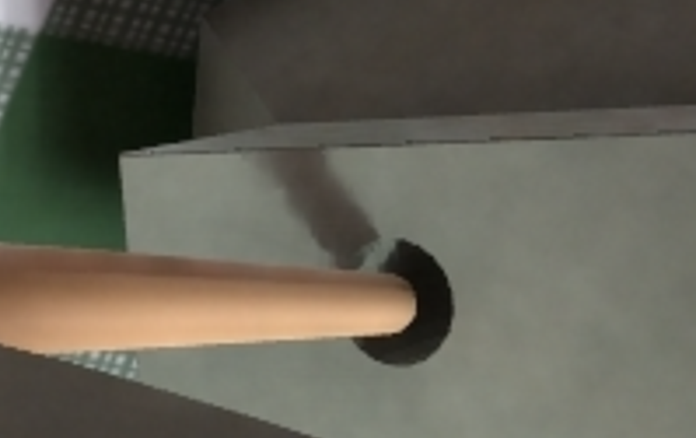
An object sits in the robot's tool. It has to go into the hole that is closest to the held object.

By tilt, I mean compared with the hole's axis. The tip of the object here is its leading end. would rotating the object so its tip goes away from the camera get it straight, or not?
no

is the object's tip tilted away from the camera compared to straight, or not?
yes

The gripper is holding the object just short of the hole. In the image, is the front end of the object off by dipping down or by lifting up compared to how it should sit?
down

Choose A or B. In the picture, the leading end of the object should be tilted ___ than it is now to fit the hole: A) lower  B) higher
B

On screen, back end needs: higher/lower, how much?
Lower, 6°
